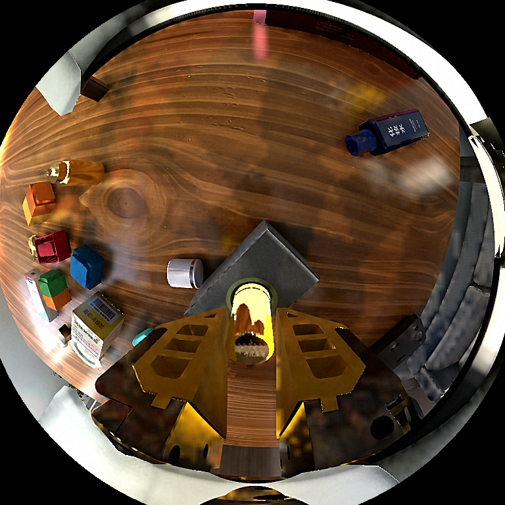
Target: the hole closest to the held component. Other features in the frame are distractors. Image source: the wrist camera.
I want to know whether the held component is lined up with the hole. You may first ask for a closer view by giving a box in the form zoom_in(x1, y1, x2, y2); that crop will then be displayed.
zoom_in(200, 220, 340, 360)
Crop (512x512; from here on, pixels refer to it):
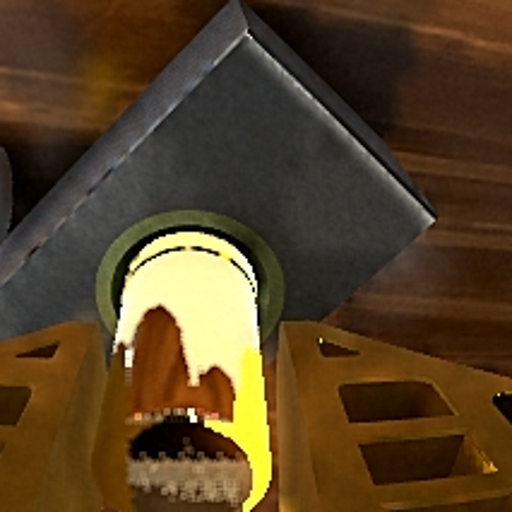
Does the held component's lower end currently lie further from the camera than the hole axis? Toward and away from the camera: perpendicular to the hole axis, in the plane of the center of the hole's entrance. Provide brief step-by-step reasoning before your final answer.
Leading end at (190, 290), hole at (189, 296)
Gap along the axis ≈ 1.4 mm
Pushed straight in, it lands at (190, 286)
Its miss has a component of 10.1 px nearer to the camera
Scale that way ≈ 5.17 px/mm
Offset = 10.1 / 5.17 = 2.0 mm
=> no
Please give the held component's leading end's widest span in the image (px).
131
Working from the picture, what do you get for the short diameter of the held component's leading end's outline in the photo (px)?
110
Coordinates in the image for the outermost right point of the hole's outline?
(269, 297)
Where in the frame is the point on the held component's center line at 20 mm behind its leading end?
(187, 367)
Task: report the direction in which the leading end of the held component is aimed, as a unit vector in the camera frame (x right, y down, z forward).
[0.02, -0.31, 0.95]
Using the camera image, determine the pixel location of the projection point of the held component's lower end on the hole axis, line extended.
(189, 300)
